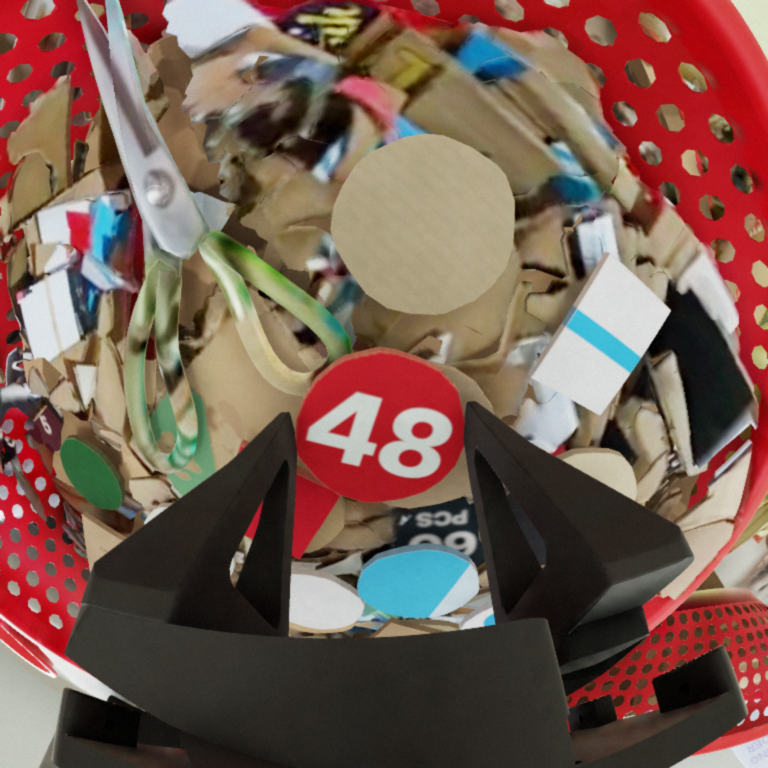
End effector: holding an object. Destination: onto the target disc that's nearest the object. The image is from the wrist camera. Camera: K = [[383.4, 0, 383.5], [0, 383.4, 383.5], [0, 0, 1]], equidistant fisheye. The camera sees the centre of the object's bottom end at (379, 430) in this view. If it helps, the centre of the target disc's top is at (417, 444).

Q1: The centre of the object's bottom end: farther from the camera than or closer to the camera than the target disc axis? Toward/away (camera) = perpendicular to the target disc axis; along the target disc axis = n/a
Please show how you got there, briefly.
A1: Leading end at (379, 430), target disc at (417, 444)
Gap along the axis ≈ 5.9 mm
Pushed straight on, it lands at (380, 421)
Its miss has a component of 21.2 px closer to the camera
Scale that way ≈ 2.48 px/mm
Offset = 21.2 / 2.48 = 8.5 mm
Answer: closer

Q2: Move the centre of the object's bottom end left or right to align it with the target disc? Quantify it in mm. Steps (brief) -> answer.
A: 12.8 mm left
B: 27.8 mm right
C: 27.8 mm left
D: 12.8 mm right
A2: Leading end at (379, 430), target disc at (417, 444)
Gap along the axis ≈ 5.9 mm
Pushed straight on, it lands at (380, 421)
Its miss has a component of 37.6 px left
Scale that way ≈ 2.93 px/mm
Offset = 37.6 / 2.93 = 12.8 mm
Answer: D

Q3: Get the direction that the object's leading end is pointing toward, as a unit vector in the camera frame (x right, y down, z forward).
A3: [-0.05, -0.42, 0.91]

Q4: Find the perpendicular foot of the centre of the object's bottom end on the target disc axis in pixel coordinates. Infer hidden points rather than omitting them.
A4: (417, 453)
